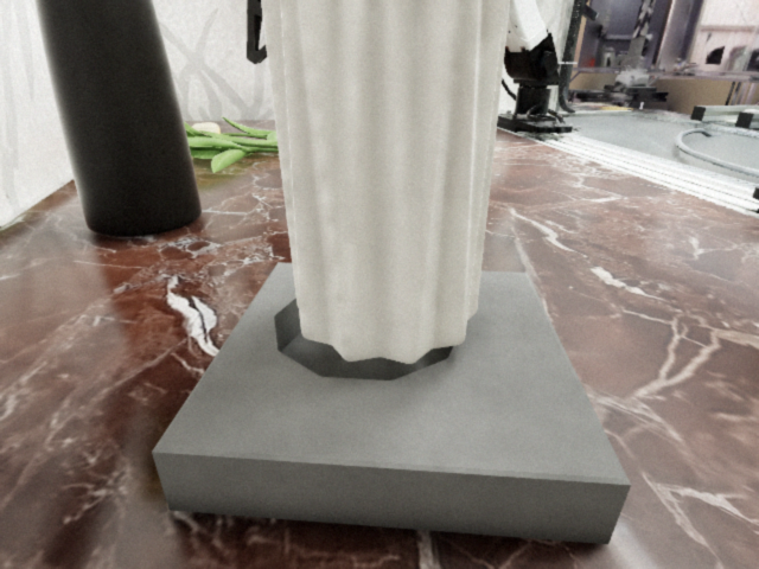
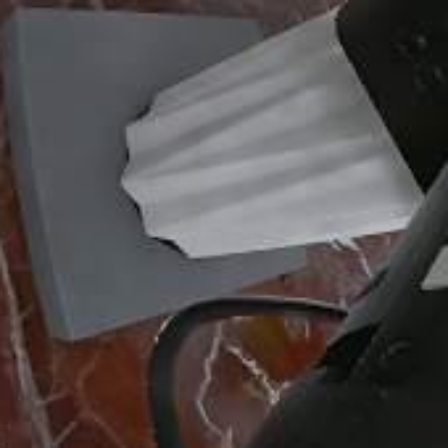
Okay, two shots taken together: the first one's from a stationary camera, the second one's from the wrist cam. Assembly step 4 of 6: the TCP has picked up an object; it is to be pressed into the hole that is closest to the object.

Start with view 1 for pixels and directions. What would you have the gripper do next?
Shift the object 9 mm left. Then slide it straight in.
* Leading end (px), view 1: (385, 313)
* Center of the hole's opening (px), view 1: (367, 320)
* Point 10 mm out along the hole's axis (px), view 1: (367, 302)
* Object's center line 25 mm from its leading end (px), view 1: (385, 264)
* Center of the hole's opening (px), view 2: (200, 172)
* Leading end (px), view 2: (191, 173)
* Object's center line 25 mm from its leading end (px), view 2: (221, 163)
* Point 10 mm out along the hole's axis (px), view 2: (211, 168)
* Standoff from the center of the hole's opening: 5 mm
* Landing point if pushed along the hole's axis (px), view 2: (186, 174)
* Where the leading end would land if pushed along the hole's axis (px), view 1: (385, 321)
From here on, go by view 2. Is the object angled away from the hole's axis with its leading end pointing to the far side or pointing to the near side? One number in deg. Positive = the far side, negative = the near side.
-1
